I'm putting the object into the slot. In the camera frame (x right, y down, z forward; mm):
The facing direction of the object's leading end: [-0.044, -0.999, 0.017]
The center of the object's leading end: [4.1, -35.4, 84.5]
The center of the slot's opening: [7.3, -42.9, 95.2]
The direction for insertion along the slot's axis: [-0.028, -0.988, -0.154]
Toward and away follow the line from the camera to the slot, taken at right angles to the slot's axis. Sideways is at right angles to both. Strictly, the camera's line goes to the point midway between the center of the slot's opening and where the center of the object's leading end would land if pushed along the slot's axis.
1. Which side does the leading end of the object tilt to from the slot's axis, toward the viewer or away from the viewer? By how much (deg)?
10° away
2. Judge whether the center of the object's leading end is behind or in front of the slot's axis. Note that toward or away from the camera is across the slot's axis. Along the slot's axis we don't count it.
In front
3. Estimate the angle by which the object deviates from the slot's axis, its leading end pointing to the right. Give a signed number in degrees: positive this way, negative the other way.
-2
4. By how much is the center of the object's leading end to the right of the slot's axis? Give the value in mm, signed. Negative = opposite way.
-2.6
